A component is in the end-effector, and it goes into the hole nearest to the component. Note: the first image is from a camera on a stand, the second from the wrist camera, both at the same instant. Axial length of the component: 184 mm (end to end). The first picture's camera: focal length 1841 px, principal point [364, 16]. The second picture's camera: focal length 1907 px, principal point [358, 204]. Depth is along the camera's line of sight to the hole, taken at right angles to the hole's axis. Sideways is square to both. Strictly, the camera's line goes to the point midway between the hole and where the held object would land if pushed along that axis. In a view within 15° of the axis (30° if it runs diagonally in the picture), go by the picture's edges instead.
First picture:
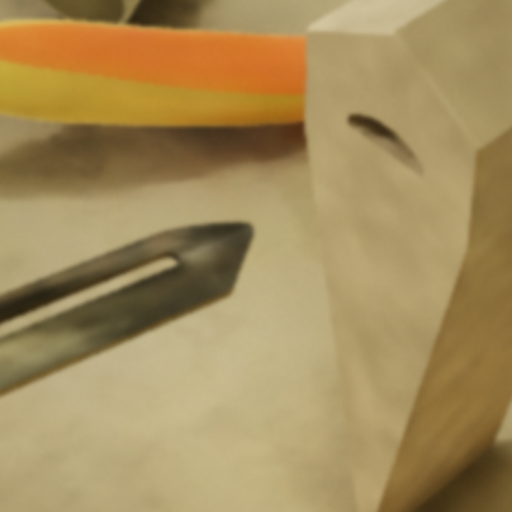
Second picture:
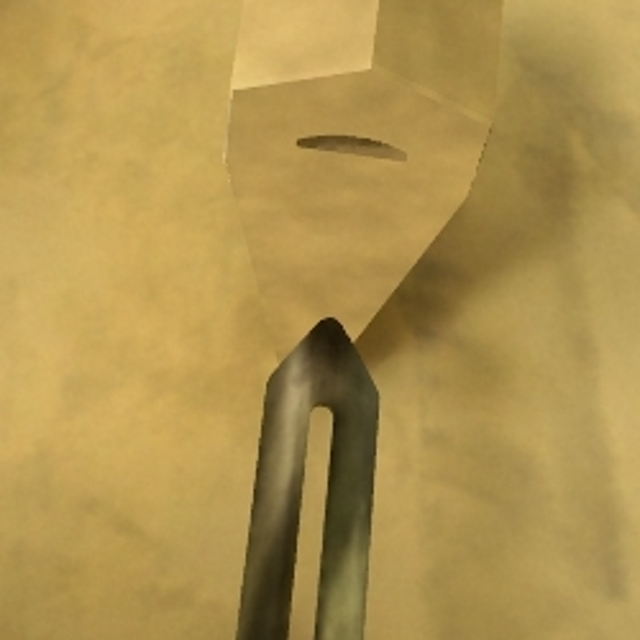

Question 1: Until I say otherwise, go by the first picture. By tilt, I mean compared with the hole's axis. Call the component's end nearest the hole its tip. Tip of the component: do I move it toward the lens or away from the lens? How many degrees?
Toward the lens, 10°
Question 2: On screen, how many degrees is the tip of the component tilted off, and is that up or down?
8°, down
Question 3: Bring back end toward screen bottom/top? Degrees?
Toward screen bottom, 8°
